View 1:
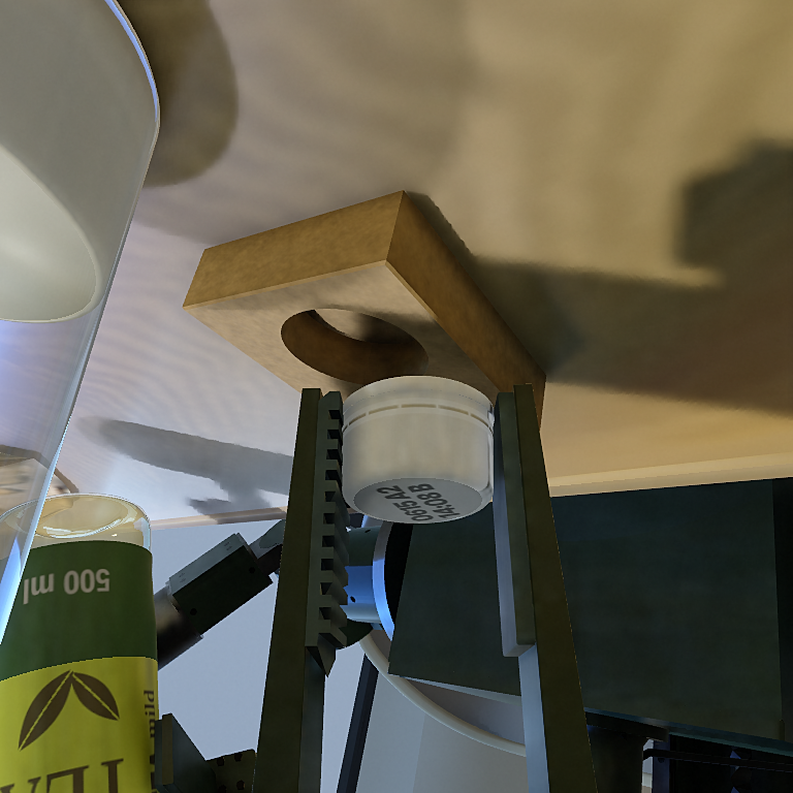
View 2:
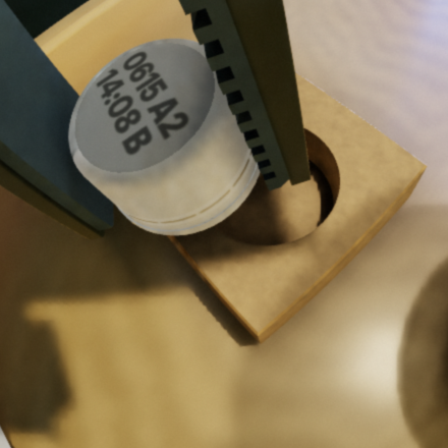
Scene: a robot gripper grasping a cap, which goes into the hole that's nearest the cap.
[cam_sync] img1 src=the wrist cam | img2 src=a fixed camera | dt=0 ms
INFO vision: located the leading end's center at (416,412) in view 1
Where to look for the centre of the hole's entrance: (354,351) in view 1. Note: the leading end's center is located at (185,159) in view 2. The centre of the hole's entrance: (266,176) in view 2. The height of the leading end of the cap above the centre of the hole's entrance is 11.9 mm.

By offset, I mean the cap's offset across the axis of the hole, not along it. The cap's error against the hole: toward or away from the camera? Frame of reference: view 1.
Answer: Toward
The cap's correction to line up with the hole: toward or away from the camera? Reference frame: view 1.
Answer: Away
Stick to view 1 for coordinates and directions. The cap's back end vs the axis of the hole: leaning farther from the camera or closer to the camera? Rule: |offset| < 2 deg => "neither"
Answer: closer
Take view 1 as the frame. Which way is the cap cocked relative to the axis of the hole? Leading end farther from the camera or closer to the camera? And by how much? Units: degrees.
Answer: 6 deg farther
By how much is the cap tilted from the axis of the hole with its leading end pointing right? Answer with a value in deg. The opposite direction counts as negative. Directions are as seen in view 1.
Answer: -10
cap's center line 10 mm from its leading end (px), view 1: (417,456)
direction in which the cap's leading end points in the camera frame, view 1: [0.01, -0.87, 0.49]
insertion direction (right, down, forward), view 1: [0.19, -0.89, 0.41]
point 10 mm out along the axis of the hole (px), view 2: (265,150)
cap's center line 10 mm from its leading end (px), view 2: (164,132)
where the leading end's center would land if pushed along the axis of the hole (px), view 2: (195,188)
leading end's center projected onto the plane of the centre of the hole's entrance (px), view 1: (426,362)
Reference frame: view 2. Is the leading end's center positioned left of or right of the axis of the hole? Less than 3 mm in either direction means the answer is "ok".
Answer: left
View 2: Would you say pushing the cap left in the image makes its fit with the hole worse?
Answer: Yes
